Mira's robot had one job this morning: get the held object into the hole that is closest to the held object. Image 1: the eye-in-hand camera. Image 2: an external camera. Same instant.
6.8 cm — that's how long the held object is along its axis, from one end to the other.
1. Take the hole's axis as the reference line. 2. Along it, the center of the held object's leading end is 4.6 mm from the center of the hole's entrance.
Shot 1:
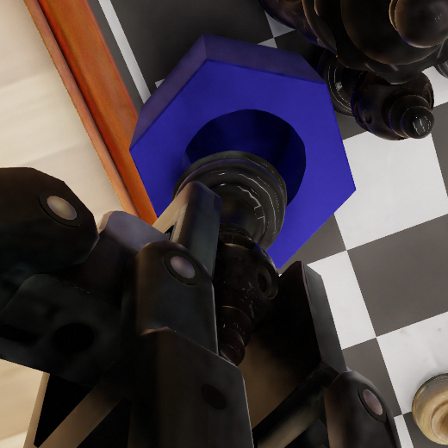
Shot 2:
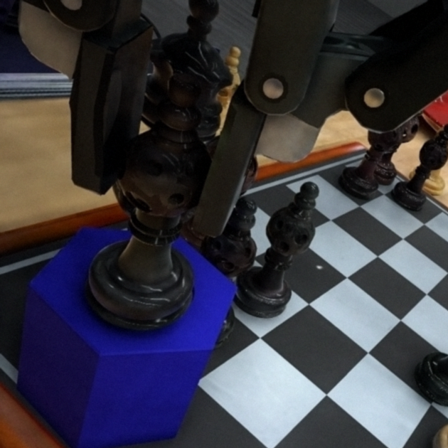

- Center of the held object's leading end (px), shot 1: (231,204)
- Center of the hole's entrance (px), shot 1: (246,171)
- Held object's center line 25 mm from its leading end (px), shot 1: (229,246)
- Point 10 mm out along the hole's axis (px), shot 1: (249,184)
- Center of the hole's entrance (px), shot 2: (145,284)
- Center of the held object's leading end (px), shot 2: (143,292)
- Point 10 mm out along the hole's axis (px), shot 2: (151,260)
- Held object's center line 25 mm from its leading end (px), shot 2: (156,228)
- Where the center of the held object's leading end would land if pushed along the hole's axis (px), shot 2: (140,303)
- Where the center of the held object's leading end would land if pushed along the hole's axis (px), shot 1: (230,198)

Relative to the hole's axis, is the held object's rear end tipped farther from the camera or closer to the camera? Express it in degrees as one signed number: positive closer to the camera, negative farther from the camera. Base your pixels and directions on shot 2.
+3

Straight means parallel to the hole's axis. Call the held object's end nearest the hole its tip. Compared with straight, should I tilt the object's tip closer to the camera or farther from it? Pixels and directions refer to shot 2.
Closer to the camera.

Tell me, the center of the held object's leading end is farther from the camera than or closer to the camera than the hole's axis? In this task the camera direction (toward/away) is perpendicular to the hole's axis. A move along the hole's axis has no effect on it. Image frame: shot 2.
Closer

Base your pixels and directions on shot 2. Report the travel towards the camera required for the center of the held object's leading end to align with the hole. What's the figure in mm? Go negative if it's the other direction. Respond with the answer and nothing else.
-8.6
